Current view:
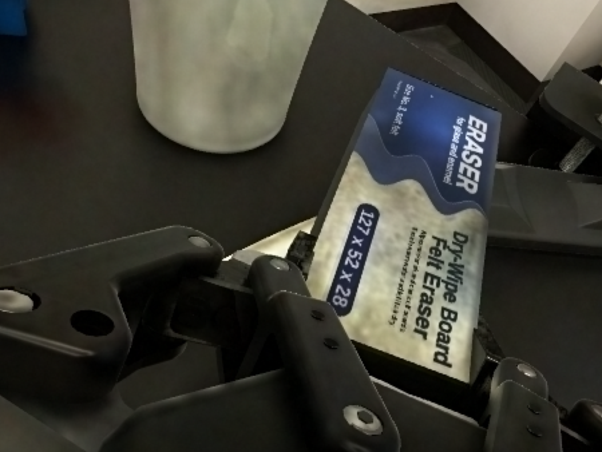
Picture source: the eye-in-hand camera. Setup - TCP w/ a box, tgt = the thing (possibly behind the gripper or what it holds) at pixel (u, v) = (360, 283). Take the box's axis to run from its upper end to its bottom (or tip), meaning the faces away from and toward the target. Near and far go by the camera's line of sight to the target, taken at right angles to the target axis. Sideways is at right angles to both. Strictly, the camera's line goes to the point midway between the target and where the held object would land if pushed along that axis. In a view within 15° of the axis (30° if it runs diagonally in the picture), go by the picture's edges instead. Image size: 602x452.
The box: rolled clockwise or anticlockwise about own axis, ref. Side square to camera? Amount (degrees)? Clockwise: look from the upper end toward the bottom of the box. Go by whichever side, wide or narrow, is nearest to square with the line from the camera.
9 deg anticlockwise
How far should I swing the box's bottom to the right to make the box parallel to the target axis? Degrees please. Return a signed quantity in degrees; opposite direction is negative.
-1
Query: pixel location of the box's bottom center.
(386, 237)
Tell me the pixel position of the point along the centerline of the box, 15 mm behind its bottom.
(400, 212)
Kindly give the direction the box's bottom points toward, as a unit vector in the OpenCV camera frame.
[-0.29, 0.62, 0.73]
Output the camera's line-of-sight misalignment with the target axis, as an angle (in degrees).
36
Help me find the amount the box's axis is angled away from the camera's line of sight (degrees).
42
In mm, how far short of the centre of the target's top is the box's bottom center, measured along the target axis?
33 mm
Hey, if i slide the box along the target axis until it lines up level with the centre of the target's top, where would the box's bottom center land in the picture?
(360, 282)
